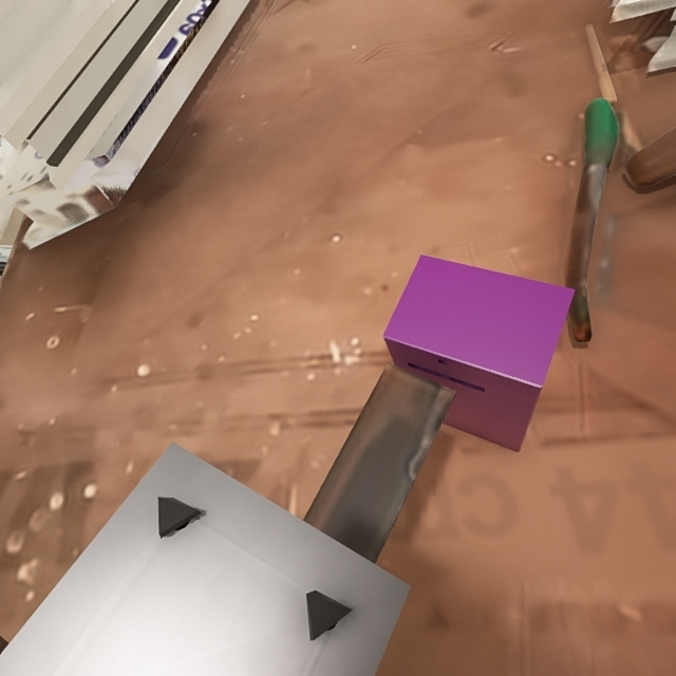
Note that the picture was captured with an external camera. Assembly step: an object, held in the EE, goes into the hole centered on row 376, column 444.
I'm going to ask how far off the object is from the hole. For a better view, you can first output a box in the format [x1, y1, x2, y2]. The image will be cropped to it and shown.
[260, 260, 530, 530]
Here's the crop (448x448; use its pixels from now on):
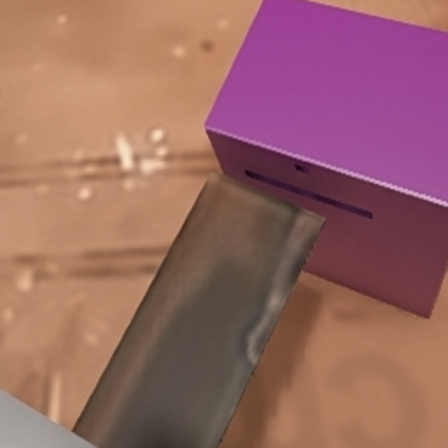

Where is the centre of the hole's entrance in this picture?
(306, 193)

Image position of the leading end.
(267, 194)

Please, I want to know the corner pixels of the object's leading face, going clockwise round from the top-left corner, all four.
(213, 169), (324, 217), (324, 220), (214, 172)

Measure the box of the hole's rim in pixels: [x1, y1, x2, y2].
[243, 169, 372, 219]

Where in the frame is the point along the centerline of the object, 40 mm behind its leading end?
(166, 393)

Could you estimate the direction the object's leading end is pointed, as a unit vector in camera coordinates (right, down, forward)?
[0.48, -0.82, 0.30]

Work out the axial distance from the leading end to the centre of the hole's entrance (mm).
4 mm

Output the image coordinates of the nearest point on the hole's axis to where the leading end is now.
(299, 211)

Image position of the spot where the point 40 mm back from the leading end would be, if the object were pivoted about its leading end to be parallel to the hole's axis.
(178, 400)

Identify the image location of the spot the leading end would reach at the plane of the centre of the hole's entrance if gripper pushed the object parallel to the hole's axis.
(275, 175)

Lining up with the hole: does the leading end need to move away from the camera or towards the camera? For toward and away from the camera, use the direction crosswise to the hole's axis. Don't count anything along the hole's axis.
away

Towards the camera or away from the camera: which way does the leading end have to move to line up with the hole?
away

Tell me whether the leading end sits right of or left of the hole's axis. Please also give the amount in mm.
left, 7 mm

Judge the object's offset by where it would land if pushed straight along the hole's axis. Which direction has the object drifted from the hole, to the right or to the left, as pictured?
It has drifted to the left.

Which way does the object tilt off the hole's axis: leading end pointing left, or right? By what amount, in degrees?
right, 3°

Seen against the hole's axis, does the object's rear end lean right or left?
left
